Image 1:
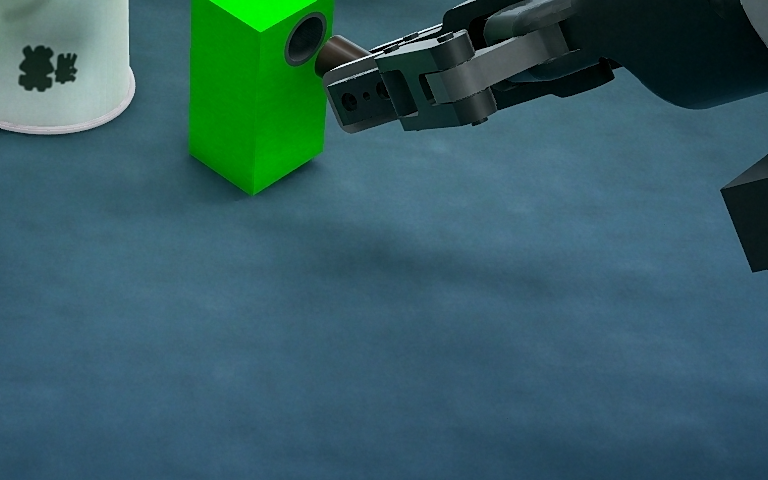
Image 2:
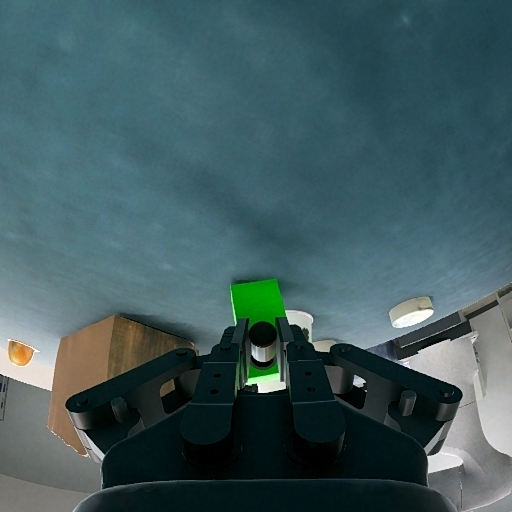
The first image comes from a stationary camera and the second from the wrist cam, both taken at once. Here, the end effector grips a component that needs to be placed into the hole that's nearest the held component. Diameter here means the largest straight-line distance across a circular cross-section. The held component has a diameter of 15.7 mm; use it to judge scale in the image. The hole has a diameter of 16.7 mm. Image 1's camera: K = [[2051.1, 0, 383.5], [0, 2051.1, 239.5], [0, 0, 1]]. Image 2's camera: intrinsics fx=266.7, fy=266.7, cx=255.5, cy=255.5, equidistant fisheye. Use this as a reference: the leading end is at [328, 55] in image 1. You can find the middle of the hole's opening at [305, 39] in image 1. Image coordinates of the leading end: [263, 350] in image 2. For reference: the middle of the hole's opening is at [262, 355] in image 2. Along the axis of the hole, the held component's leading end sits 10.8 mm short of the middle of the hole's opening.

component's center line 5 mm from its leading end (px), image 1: [340, 62]
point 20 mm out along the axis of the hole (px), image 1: [348, 66]
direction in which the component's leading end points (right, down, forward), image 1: [-0.79, -0.47, 0.40]
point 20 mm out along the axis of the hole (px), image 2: [264, 347]
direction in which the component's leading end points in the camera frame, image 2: [0.03, 0.57, 0.82]
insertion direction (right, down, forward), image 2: [-0.04, 0.57, 0.82]
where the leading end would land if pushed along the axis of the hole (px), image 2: [262, 354]
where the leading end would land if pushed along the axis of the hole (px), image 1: [305, 41]
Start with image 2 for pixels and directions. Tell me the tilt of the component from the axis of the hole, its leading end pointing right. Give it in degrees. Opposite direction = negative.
4
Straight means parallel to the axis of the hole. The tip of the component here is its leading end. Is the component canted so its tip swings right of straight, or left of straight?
Right
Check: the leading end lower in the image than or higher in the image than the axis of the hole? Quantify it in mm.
higher, 0.8 mm
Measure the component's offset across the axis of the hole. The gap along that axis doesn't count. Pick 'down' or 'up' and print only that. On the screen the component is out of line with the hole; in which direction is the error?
up
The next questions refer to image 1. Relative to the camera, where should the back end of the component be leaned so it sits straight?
Toward the camera
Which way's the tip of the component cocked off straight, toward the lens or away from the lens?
Toward
